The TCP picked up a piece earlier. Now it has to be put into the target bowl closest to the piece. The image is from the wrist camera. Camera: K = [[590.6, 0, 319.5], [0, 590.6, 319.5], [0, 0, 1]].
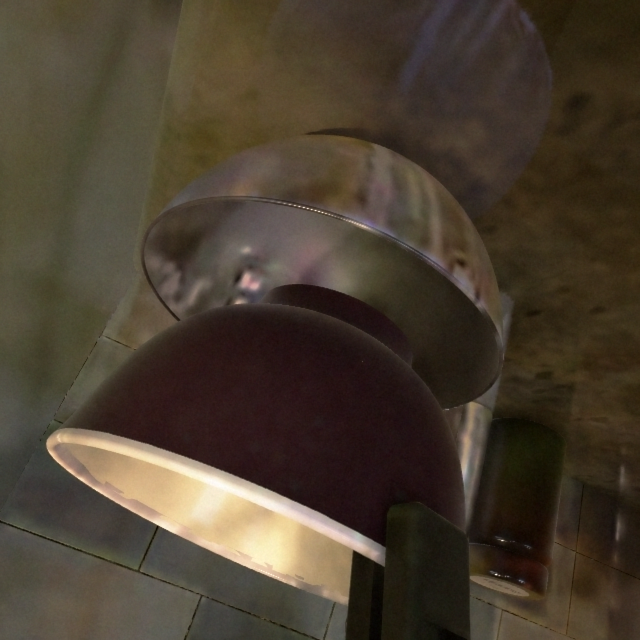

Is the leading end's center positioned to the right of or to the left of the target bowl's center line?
right
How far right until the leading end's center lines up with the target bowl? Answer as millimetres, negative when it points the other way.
-7.2
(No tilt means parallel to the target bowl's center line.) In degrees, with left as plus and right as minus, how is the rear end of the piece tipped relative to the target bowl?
+3°
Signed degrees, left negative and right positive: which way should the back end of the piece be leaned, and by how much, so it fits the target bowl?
+3°
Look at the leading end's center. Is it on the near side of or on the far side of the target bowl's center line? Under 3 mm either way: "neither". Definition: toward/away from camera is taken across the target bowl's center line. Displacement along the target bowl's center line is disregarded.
near side
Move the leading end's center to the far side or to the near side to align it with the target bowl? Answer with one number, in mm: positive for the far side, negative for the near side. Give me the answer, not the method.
6.7
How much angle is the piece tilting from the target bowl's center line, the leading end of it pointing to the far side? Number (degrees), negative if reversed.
1
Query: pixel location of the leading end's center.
(334, 335)
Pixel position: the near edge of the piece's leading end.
(350, 294)
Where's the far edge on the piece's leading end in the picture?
(321, 366)
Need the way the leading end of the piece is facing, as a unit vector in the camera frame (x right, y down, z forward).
[0.35, -0.80, 0.48]
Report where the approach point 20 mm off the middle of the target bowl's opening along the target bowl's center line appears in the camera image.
(293, 381)
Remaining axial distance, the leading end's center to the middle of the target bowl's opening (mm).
2.9 mm
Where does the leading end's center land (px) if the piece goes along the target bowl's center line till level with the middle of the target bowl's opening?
(337, 327)
